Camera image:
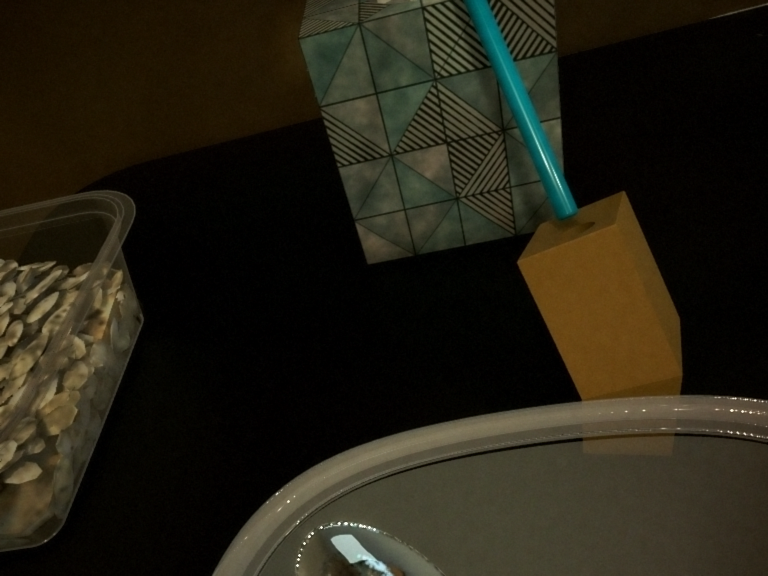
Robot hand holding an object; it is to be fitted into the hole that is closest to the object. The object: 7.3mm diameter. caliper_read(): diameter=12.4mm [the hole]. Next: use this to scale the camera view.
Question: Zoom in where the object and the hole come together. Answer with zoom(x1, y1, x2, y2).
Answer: zoom(520, 140, 660, 280)
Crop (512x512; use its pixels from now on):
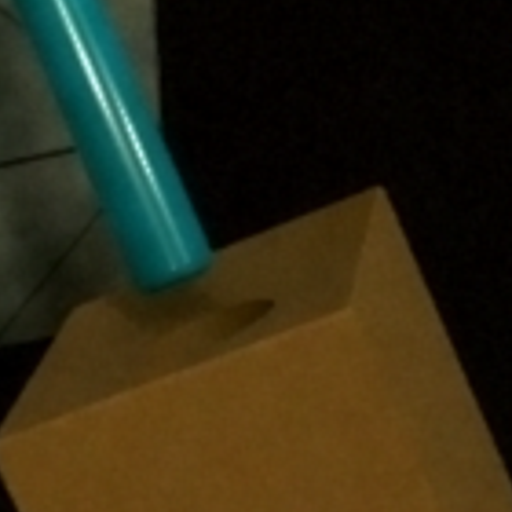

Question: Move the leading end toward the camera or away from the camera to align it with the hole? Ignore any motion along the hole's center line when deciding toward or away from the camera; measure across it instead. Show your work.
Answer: Leading end at (179, 284), hole at (207, 330)
Gap along the axis ≈ 4.2 mm
Pushed straight in, it lands at (198, 326)
Its miss has a component of 7.9 px away from the camera
Scale that way ≈ 2.35 px/mm
Offset = 7.9 / 2.35 = 3.4 mm
Answer: toward

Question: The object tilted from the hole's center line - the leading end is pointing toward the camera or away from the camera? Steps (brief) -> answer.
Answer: If it were straight, the object would be seen about 79° from end-on
It's seen about 97° from end-on
Its back end leans 97 - 79 = 18° away from the camera, so its leading end points toward the camera
Answer: toward
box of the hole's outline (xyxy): [142, 298, 275, 362]
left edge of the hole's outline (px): (142, 359)
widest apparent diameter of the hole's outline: 143 px
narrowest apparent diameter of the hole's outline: 29 px
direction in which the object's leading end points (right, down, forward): [0.36, 0.93, -0.13]
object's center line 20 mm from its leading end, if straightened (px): (89, 85)
